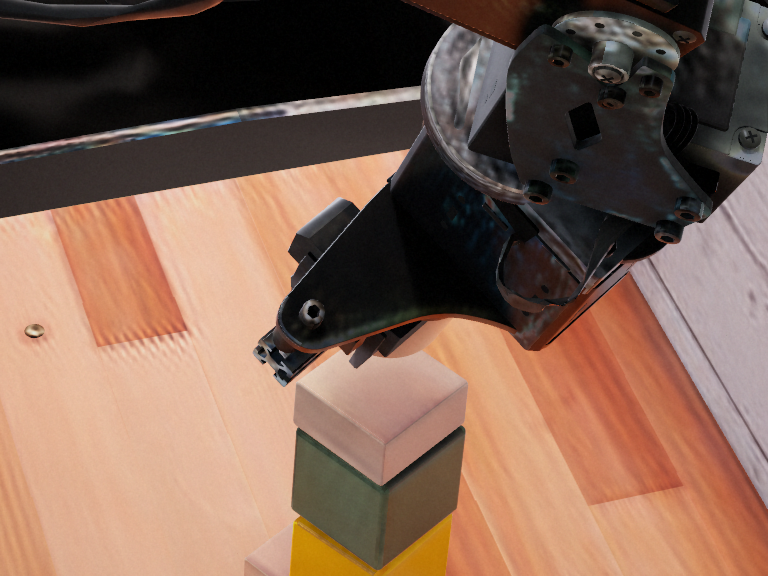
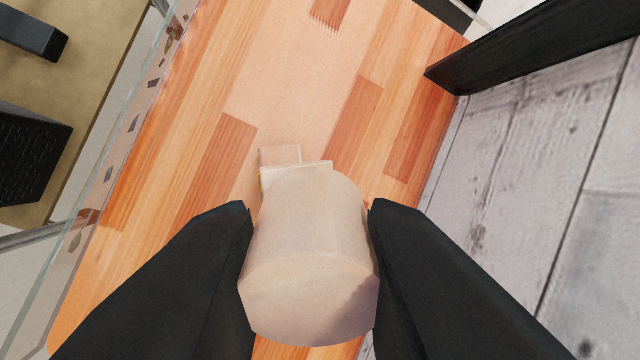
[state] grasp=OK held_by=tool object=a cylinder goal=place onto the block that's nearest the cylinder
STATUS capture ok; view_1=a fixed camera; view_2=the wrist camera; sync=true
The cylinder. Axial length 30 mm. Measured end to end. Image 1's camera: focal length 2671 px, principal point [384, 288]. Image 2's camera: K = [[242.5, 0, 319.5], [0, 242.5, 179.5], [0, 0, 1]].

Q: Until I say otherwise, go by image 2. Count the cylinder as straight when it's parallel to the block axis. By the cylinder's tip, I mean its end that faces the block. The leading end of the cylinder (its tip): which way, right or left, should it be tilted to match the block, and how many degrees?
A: Left, 11°

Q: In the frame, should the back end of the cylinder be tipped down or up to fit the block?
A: up

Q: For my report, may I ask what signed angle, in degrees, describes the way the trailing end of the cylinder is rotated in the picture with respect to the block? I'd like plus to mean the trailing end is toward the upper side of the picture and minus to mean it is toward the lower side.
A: -28°
